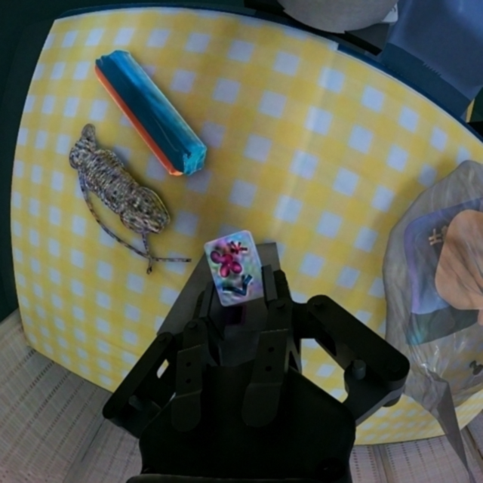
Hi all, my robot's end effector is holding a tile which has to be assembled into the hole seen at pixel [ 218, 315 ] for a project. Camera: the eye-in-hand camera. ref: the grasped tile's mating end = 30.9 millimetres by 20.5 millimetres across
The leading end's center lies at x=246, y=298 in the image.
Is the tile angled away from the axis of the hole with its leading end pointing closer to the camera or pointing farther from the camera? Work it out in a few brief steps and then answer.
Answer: If it were straight, the tile would be seen about 60° from end-on
It's seen about 79° from end-on
Its back end leans 79 - 60 = 19° farther from the camera, so its leading end points closer to the camera
Final answer: closer

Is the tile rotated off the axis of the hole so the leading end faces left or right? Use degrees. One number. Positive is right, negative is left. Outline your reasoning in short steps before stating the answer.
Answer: Leading end at x=246, y=298
30 mm back along its center line: x=233, y=254
If it were straight, that would be at x=240, y=256
The difference has a component of 5.6 px left
At about 1.58 px/mm, that's 5.6 / 1.58 = 3.5 mm
Its back end leans asin(3.5 / 30) = 7° that way, so its leading end points right
Final answer: 7

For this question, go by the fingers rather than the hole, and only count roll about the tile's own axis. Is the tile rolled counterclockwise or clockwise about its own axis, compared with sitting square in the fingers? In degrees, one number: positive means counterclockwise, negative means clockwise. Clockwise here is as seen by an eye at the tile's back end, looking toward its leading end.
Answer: 3

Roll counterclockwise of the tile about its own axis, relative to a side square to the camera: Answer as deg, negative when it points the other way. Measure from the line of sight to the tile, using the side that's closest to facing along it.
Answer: -9
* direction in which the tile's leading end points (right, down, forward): [0.28, 0.96, -0.03]
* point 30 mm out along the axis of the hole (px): x=210, y=276
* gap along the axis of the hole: 9.3 mm
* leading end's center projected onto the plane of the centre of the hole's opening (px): x=248, y=310
